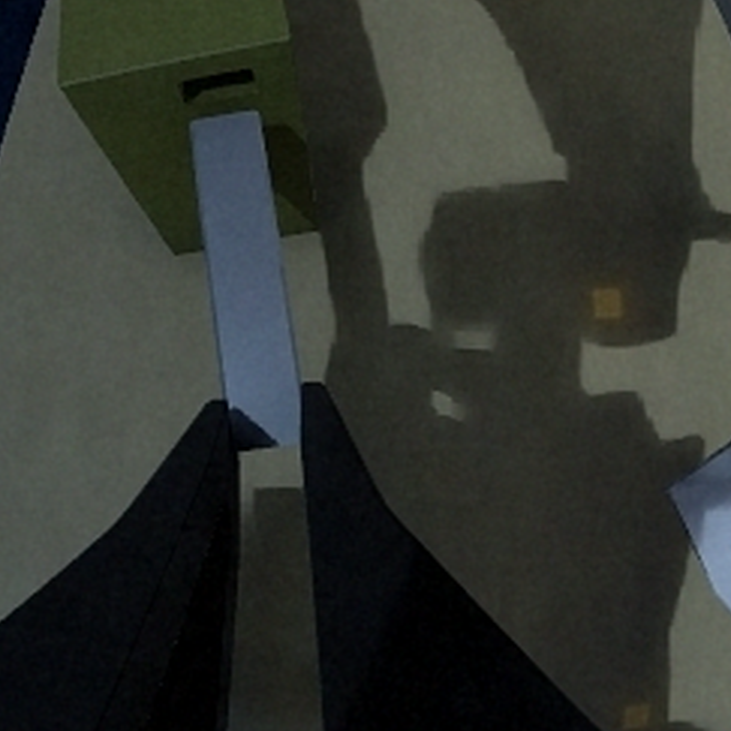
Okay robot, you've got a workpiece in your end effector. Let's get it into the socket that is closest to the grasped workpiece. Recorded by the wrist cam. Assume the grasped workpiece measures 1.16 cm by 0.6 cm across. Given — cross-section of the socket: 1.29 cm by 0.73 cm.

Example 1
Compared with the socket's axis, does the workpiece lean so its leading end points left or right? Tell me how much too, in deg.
0.8 deg left
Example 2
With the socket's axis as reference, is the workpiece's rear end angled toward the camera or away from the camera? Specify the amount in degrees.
4.7 deg away
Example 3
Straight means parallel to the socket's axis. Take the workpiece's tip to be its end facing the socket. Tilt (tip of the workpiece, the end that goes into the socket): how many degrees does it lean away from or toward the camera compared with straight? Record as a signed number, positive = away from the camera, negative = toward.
-4.7°
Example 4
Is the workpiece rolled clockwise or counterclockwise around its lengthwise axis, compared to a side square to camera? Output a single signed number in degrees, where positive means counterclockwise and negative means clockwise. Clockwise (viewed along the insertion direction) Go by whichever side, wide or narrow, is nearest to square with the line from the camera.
3.1
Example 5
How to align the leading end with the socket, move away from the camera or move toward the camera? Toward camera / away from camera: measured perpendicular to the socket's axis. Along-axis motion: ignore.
toward
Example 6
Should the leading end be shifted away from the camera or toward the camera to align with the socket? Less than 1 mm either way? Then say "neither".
toward
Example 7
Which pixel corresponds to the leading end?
(225, 123)
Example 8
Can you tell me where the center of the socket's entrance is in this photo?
(217, 87)
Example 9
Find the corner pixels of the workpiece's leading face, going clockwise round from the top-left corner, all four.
(188, 121), (258, 109), (260, 125), (194, 137)
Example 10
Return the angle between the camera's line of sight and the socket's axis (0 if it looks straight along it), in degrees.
54.5
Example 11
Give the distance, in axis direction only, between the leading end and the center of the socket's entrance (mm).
6
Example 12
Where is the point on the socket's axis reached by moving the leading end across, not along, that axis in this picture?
(221, 114)
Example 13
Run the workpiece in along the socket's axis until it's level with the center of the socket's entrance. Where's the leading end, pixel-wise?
(222, 96)
